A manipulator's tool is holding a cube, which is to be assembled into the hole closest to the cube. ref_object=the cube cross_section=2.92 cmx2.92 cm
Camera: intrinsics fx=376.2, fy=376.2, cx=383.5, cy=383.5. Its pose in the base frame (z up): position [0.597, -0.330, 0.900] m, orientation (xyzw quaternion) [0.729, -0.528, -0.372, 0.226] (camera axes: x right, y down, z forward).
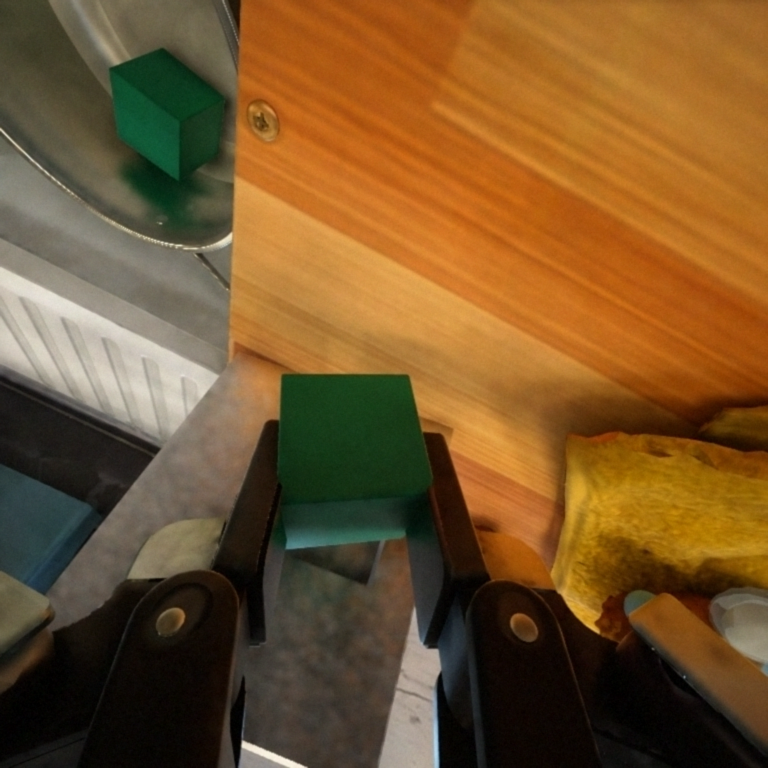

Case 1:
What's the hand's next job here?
Twist the cube 25° clockwise, as seen from its rear end. Move the cube 1 mm right and 2 mm towards the camera. Then push it straight in.
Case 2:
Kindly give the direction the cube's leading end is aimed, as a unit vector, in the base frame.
[-1.00, 0.01, 0.02]
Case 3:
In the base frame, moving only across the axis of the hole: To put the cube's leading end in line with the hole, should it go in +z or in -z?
+z
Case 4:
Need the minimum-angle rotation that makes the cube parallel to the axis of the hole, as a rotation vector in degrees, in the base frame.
[0, -1, 1]
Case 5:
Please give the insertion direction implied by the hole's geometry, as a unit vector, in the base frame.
[-1.00, 0.00, 0.00]
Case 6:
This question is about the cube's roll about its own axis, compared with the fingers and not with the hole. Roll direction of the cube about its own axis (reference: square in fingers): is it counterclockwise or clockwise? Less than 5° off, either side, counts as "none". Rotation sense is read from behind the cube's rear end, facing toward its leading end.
counterclockwise
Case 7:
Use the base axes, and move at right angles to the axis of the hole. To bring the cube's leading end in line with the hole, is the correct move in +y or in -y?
-y
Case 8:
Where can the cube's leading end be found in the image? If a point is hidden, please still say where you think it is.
(340, 486)
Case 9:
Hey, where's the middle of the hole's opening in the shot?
(337, 511)
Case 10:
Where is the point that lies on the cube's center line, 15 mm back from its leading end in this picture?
(346, 460)
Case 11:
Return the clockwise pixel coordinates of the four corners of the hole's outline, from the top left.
(310, 448), (402, 482), (371, 587), (261, 545)
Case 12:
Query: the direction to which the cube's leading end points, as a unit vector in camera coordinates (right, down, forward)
[-0.18, 0.61, 0.77]
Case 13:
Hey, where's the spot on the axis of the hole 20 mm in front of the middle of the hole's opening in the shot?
(343, 483)
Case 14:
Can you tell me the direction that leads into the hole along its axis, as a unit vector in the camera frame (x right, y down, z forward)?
[-0.17, 0.60, 0.78]
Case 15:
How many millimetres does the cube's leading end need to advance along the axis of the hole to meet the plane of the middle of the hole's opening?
12 mm
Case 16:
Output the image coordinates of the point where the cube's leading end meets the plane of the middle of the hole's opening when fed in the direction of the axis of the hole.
(337, 502)
